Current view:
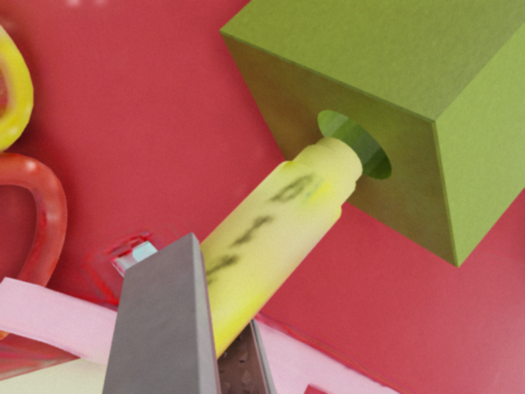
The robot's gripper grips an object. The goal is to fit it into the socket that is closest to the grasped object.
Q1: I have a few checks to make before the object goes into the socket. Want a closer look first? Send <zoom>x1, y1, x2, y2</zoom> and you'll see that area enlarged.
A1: <zoom>150, 20, 470, 340</zoom>
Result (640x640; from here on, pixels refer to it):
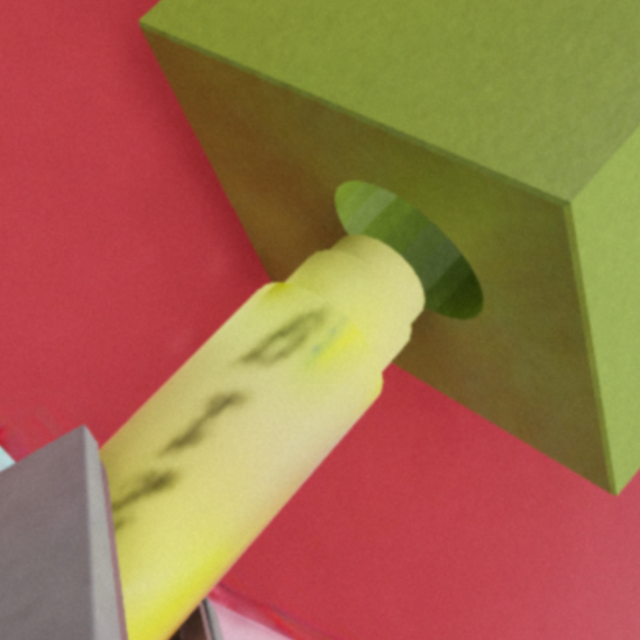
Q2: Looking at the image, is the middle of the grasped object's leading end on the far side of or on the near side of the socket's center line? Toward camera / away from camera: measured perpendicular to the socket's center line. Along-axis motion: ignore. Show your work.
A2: Leading end at (378, 278), socket at (406, 252)
Gap along the axis ≈ 2.3 mm
Pushed straight in, it lands at (387, 268)
Its miss has a component of 25.3 px to the far side
Scale that way ≈ 2.44 px/mm
Offset = 25.3 / 2.44 = 10.4 mm
Final answer: Far side
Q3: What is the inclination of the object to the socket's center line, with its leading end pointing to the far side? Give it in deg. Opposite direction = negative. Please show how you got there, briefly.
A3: If it were straight, the object would be seen about 70° from end-on
It's seen about 56° from end-on
Its rear end leans 70 - 56 = 14° to the near side, so its leading end points to the far side
Final answer: 14
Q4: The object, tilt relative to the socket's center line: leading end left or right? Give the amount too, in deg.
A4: 0°
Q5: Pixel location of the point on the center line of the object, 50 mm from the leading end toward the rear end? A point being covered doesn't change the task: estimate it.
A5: (171, 501)
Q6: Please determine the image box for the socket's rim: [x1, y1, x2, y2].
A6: [334, 180, 483, 319]
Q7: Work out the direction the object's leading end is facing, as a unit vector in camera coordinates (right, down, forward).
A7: [0.63, -0.64, 0.44]
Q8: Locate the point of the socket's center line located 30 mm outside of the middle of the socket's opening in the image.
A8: (272, 396)
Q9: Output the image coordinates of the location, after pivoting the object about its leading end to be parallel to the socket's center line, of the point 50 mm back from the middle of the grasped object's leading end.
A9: (159, 512)
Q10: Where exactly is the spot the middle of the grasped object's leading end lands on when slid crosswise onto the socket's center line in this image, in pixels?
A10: (396, 262)
